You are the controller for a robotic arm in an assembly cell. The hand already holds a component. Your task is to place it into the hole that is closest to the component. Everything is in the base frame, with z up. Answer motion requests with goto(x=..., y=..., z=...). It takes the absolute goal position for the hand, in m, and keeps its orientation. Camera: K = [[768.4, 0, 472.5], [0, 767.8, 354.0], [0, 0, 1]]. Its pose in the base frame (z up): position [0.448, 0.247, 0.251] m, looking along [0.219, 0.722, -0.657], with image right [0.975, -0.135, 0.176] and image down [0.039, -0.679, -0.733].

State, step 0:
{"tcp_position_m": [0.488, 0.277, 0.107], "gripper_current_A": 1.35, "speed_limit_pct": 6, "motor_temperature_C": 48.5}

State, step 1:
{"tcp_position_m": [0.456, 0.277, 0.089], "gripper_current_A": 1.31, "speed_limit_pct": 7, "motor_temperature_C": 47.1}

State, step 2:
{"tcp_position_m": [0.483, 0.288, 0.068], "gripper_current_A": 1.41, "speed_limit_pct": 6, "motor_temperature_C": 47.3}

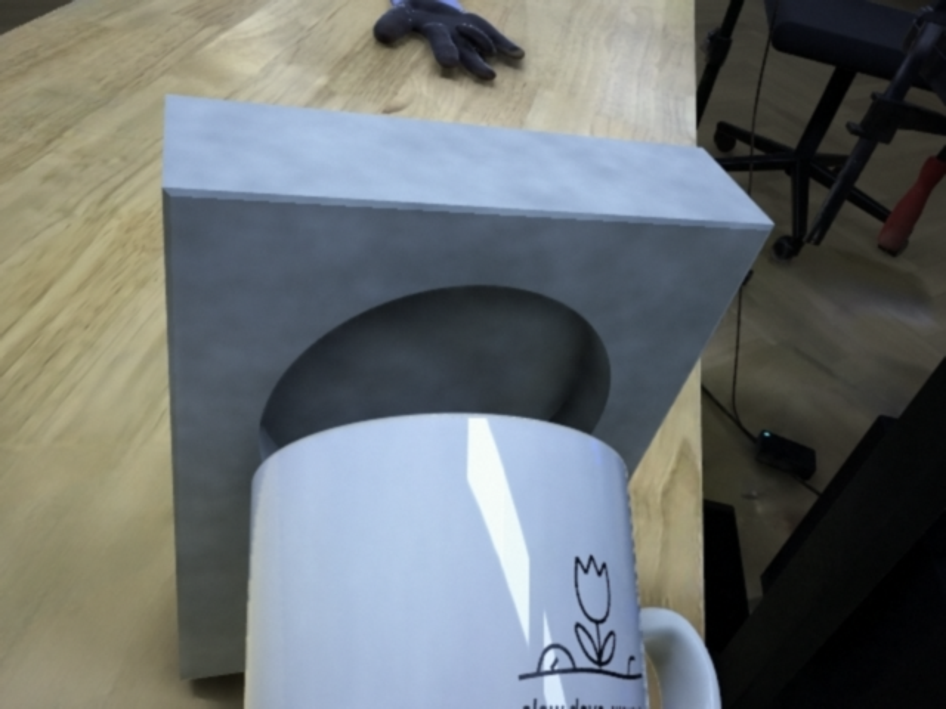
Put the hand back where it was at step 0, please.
goto(x=0.488, y=0.277, z=0.107)
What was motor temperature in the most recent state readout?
47.3 C
